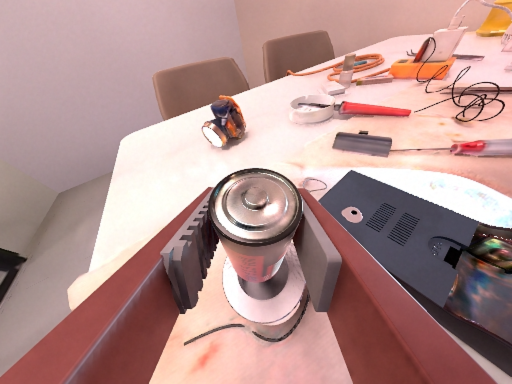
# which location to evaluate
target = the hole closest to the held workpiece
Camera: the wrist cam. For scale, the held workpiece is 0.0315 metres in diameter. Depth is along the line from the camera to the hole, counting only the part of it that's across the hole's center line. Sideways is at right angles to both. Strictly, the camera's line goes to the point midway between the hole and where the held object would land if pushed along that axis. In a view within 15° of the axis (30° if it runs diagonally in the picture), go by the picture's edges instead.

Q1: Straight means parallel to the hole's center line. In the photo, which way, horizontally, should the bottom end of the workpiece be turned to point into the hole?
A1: Right
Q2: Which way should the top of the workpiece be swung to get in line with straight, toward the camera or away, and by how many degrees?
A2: Away from the camera, 6.6°
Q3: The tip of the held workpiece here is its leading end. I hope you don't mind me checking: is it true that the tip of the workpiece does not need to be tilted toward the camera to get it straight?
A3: No
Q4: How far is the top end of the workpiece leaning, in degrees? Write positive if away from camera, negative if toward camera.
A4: -6.6°
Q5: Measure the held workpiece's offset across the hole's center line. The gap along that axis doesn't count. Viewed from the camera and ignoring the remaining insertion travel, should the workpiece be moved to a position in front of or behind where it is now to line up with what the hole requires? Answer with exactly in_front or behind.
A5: in_front
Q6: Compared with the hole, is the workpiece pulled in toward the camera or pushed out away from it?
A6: Pushed out
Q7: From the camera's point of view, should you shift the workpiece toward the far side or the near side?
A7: The near side
